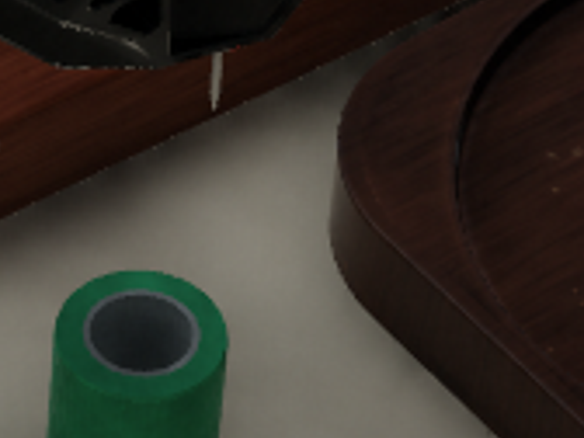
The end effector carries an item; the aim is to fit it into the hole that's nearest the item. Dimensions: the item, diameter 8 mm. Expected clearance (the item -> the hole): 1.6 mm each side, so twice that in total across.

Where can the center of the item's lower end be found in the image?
(213, 109)
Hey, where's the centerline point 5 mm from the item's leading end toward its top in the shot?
(216, 73)
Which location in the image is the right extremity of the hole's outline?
(193, 337)
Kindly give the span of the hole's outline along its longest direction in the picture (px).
104
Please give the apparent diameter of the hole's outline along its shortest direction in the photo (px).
76
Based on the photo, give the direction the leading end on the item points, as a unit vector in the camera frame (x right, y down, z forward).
[-0.02, 0.71, 0.70]
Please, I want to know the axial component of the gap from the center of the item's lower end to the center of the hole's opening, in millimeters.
29.2
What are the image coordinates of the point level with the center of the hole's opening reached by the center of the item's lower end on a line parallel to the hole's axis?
(196, 298)
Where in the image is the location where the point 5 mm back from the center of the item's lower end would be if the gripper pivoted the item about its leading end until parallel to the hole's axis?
(217, 75)
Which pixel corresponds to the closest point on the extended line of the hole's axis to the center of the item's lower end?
(157, 143)
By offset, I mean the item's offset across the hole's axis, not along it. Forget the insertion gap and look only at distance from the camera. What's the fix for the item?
Move it toward the camera.
